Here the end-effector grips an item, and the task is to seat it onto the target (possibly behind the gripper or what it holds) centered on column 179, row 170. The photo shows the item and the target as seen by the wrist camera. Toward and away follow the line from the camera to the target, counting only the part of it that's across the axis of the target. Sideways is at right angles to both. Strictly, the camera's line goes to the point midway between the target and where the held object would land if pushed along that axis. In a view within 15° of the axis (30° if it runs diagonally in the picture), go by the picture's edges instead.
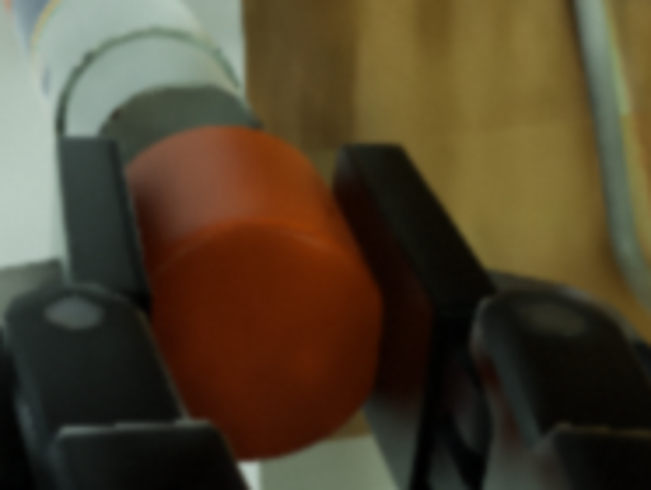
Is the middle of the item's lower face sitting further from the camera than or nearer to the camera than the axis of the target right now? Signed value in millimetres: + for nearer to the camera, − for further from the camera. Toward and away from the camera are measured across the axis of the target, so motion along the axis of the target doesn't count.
0
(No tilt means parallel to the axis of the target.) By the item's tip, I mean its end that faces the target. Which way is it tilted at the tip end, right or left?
right
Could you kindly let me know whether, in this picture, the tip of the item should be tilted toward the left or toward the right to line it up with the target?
The tip should be tilted toward the left.
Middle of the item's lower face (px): (216,237)
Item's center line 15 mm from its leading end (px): (236,299)
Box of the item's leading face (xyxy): [96, 125, 337, 343]
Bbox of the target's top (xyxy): [86, 81, 271, 256]
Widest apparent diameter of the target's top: 190 px
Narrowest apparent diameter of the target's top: 169 px
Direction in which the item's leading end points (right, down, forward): [0.00, -0.33, 0.94]
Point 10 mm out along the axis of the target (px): (196,200)
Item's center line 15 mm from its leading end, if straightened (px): (249,295)
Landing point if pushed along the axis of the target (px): (177,168)
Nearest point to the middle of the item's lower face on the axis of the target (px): (218,239)
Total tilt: 5°
